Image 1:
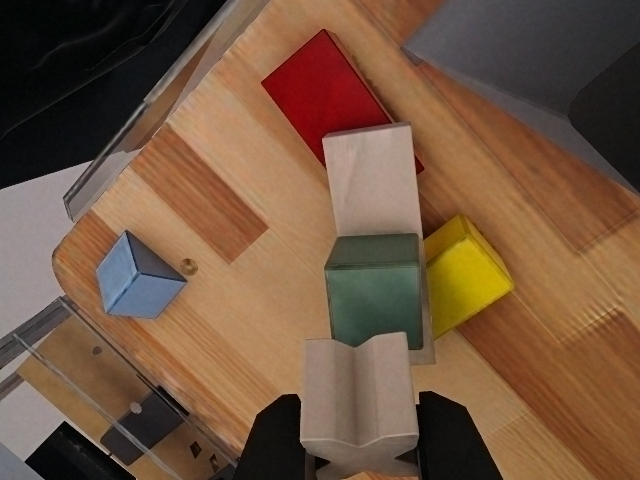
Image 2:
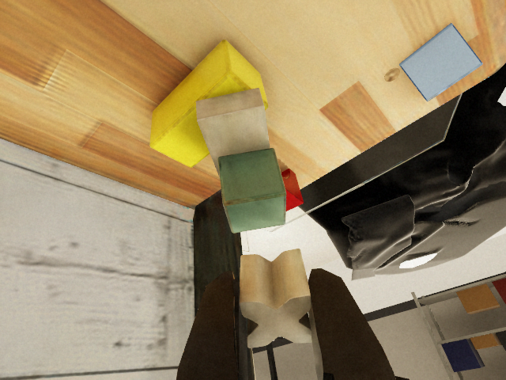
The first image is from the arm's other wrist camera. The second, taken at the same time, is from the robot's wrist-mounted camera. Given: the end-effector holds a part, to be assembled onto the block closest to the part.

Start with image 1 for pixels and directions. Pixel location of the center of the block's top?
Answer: [374, 309]
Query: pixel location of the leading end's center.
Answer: [358, 361]
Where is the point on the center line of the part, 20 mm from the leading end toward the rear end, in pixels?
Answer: [362, 440]
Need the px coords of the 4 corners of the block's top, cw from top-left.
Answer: [322, 265], [420, 262], [424, 352], [332, 352]
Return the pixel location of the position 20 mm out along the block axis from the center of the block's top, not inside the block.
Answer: [369, 343]
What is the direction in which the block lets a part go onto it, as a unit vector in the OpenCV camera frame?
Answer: [0.16, -0.33, 0.93]
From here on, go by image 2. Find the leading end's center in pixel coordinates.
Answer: [272, 273]
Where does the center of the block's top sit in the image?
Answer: [257, 215]
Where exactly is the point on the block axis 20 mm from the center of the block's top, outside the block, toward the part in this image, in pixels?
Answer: [264, 254]
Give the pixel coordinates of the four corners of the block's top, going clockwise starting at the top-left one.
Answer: [222, 204], [287, 193], [286, 225], [231, 234]
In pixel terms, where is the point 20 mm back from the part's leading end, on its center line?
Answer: [276, 313]
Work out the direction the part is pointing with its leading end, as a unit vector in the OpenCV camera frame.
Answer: [-0.01, -0.46, 0.89]
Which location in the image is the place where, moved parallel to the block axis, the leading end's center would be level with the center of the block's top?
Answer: [261, 215]
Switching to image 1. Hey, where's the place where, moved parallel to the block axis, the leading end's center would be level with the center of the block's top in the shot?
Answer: [366, 309]
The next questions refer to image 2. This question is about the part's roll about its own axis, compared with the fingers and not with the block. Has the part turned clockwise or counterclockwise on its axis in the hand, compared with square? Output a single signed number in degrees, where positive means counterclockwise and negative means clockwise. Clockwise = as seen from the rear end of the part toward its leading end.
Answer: 0.5
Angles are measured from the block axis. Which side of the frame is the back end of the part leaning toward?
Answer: Left
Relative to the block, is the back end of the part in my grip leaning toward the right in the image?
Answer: No
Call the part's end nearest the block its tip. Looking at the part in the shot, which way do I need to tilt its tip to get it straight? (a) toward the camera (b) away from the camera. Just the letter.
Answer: a
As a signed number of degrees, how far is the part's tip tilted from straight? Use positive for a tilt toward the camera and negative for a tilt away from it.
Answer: -27.9°
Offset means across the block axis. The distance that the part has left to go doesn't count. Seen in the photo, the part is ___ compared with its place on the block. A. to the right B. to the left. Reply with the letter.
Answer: A
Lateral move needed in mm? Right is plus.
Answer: -2.2 mm
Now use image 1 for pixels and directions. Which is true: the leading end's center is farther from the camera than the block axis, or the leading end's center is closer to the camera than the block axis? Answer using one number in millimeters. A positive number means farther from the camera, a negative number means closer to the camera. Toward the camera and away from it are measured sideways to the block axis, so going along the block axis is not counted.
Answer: 0.3
